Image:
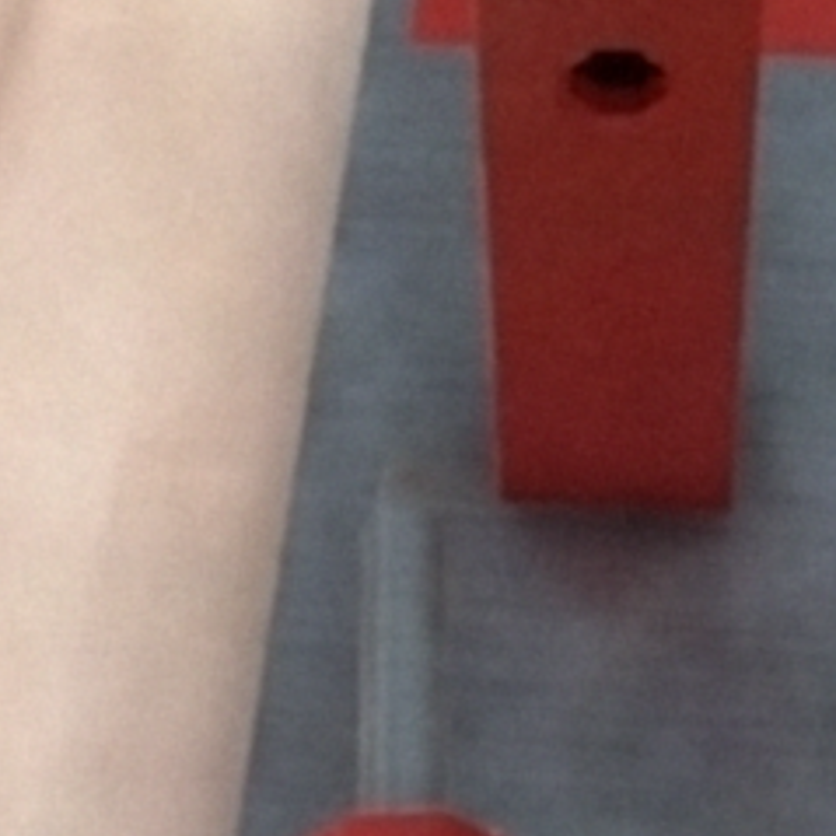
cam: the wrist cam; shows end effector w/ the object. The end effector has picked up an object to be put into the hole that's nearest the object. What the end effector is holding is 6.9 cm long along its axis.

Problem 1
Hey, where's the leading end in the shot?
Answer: (404, 469)

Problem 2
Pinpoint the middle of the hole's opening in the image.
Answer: (617, 91)

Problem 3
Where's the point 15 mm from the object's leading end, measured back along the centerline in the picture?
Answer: (404, 636)

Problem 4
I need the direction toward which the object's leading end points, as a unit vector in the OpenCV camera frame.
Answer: [-0.04, -0.69, 0.72]

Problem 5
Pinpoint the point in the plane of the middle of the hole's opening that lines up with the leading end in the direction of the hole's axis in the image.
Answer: (441, 184)

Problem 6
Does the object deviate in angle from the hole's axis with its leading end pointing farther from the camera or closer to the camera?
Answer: farther

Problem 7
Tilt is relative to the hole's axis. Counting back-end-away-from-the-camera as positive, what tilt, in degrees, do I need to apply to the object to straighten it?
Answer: 4 degrees

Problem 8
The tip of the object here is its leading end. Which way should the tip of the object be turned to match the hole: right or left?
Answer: Right

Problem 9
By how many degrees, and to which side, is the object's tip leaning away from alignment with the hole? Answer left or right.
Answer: 6 degrees, left

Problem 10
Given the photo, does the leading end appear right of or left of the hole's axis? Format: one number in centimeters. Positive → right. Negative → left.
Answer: -1.32

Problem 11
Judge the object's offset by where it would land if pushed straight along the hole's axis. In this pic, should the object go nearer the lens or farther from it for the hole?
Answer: Nearer

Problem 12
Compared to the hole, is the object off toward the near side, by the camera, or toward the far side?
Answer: Toward the far side, 13.0 mm.
